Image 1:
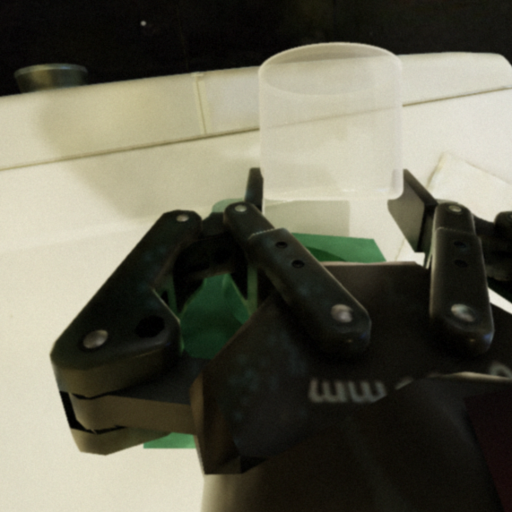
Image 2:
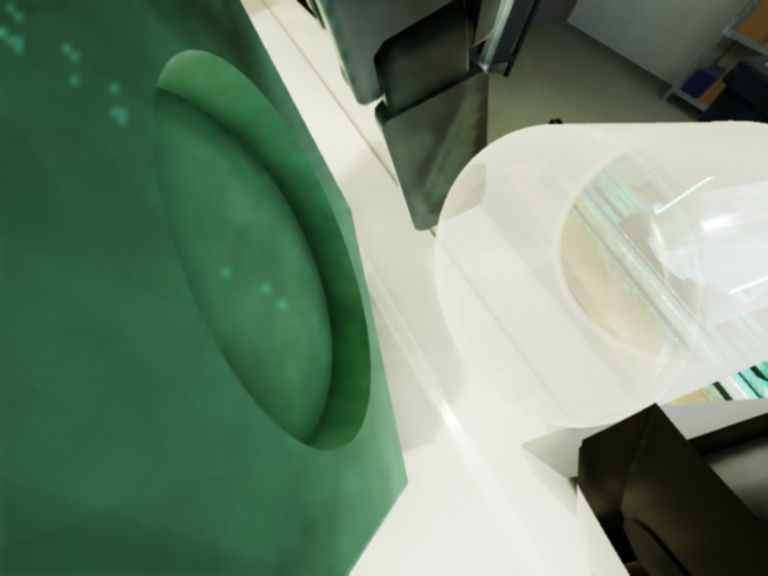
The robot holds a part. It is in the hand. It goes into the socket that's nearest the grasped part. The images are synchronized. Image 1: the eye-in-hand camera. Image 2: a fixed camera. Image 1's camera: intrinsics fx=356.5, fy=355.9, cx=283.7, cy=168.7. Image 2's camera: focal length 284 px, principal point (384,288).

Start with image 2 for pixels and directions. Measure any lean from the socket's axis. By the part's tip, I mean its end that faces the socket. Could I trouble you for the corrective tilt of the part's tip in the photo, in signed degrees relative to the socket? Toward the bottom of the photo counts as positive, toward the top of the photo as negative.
+7°
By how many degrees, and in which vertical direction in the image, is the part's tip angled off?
7° up
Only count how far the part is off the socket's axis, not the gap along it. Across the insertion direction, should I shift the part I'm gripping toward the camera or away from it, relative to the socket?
I should shift it toward the camera.
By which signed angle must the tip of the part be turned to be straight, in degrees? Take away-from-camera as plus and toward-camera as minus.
+25°
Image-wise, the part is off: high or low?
Low
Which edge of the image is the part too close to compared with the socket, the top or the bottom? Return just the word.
bottom
